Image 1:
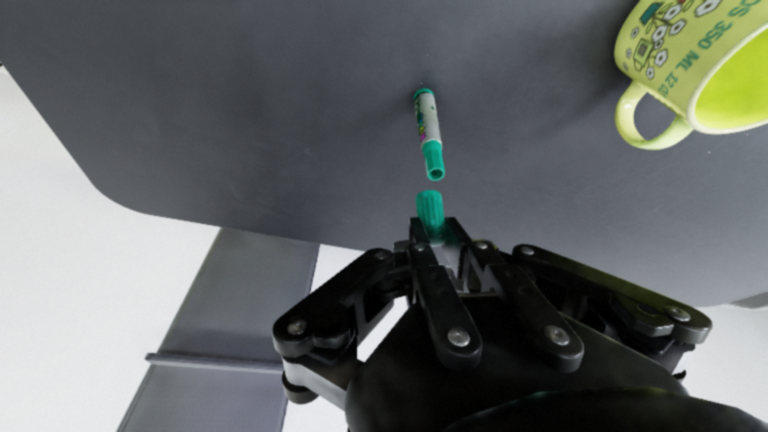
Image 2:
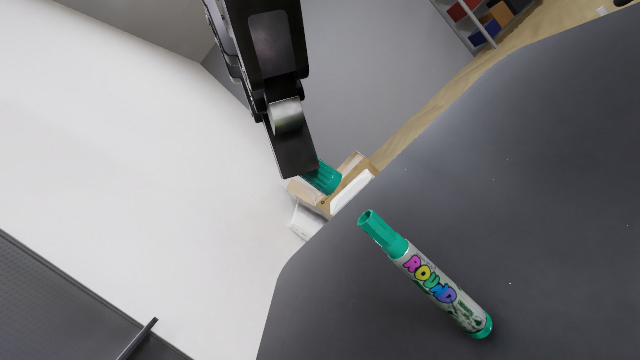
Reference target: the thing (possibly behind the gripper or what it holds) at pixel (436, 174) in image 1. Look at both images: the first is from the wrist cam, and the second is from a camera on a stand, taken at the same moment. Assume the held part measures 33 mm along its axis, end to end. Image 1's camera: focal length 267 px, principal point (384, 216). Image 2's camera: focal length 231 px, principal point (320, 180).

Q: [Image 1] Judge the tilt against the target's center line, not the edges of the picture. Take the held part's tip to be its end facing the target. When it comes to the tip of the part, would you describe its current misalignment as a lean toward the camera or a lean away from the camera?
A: Toward
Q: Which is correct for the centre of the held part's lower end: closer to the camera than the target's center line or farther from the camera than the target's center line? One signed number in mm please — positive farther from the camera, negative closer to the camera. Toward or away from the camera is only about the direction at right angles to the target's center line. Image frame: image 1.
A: -5
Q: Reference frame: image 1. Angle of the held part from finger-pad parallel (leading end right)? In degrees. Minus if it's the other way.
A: 1
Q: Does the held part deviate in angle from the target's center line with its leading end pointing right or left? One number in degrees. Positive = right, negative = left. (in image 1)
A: 0
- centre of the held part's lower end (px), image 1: (428, 197)
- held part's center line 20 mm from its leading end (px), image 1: (431, 224)
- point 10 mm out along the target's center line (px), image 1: (437, 183)
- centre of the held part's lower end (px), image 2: (334, 184)
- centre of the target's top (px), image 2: (364, 217)
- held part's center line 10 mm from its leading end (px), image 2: (321, 175)
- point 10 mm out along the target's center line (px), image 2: (353, 206)
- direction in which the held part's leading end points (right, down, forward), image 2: [0.80, 0.56, 0.22]
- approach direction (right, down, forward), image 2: [0.72, 0.68, 0.17]
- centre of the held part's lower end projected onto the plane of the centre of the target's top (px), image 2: (362, 211)
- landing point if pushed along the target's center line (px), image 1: (424, 171)
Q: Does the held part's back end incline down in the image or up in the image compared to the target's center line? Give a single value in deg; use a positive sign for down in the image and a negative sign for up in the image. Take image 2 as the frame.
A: 8
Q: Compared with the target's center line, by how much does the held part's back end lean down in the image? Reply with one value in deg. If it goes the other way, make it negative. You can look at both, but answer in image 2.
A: 8
